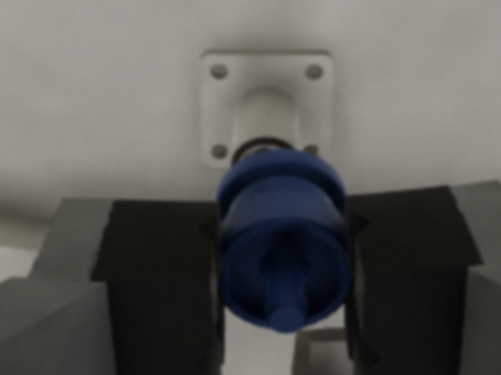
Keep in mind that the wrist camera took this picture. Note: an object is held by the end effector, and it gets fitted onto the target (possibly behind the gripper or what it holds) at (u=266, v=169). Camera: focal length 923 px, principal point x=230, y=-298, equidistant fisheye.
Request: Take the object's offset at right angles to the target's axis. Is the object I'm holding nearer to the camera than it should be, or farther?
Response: It's nearer than it should be.
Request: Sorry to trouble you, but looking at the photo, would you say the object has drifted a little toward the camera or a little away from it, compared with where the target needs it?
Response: toward
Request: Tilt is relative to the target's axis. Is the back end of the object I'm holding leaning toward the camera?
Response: Yes.
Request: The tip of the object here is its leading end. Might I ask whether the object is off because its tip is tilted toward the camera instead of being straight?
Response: No
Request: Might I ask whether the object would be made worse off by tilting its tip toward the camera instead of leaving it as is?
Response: No
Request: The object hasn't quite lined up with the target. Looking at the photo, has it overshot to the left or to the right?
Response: It has overshot to the right.
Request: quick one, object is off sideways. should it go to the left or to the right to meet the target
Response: to the left
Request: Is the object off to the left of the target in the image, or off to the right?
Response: It's off to the right.
